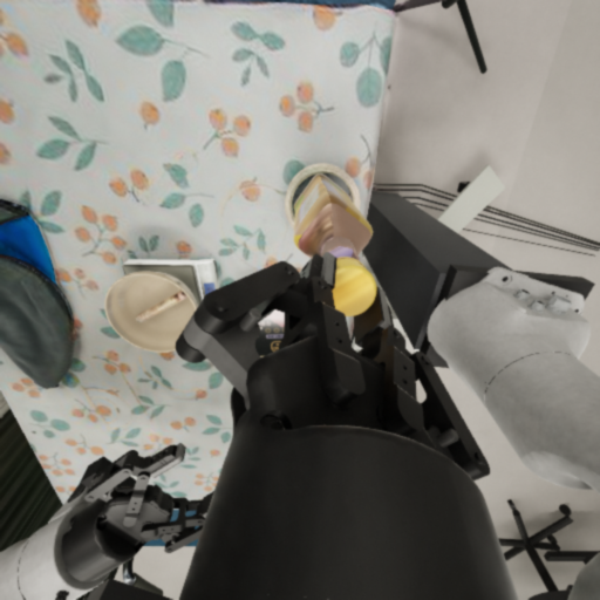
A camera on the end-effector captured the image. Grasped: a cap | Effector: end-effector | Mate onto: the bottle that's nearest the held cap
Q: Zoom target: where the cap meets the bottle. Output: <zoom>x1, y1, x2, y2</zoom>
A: <zoom>270, 200, 390, 320</zoom>
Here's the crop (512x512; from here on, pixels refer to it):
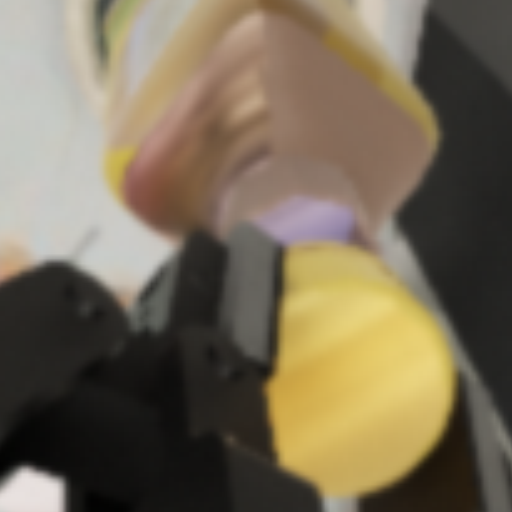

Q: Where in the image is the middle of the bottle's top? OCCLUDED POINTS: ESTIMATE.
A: (304, 261)

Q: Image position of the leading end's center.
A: (313, 349)

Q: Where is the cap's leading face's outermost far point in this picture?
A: (345, 446)

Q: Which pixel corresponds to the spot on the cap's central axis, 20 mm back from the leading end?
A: (342, 389)

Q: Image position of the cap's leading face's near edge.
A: (279, 248)

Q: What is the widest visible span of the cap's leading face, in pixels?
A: 221 px

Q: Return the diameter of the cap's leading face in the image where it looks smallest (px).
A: 206 px

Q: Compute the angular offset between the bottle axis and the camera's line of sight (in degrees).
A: 23°

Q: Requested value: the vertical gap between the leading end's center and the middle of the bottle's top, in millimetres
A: 35.0 mm

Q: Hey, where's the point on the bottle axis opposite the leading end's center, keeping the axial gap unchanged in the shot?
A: (332, 349)

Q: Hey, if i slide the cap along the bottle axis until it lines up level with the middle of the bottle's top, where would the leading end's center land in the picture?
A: (287, 262)

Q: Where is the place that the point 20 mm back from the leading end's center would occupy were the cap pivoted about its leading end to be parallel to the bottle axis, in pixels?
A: (332, 412)

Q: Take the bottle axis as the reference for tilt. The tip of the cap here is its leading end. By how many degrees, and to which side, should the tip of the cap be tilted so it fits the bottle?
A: 7° to the right

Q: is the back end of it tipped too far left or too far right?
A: right

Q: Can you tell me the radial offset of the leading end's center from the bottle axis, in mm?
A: 2.9 mm
